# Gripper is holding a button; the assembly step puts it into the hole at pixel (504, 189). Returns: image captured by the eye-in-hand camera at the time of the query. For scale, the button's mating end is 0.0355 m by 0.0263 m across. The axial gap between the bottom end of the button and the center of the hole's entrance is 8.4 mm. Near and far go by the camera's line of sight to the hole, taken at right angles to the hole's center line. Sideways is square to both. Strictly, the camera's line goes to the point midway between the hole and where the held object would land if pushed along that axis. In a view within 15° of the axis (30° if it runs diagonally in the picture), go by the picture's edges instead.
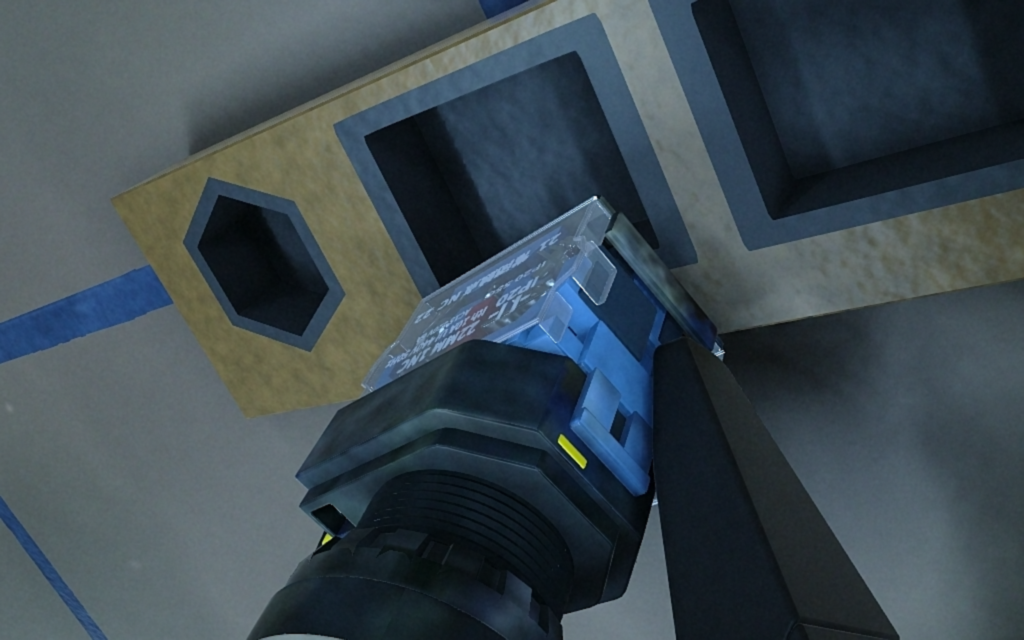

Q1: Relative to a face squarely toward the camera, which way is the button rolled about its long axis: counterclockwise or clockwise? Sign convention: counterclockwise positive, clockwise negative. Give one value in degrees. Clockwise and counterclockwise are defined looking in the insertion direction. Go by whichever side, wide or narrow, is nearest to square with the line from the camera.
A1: -32

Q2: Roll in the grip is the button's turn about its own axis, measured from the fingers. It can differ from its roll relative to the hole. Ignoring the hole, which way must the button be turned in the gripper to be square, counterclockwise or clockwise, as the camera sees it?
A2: It must be turned clockwise in the gripper.

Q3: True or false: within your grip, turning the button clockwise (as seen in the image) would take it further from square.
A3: False

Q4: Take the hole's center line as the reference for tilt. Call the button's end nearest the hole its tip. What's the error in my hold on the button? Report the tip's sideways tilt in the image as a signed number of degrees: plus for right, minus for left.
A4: -10°

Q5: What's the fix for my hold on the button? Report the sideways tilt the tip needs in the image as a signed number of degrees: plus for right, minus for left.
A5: 10°

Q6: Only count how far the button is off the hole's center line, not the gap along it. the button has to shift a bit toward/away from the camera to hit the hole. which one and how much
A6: toward, 1.9 mm

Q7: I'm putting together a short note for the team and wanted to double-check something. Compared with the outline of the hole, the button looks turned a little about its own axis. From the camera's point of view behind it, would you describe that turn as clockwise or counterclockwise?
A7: Counterclockwise

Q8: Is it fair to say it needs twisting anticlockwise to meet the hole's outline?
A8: No
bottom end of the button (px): (568, 320)
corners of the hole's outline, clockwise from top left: (362, 136), (576, 48), (661, 247), (447, 300)
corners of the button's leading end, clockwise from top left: (418, 298), (604, 185), (734, 343), (540, 427)
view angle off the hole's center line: 36°
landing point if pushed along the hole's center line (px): (593, 289)
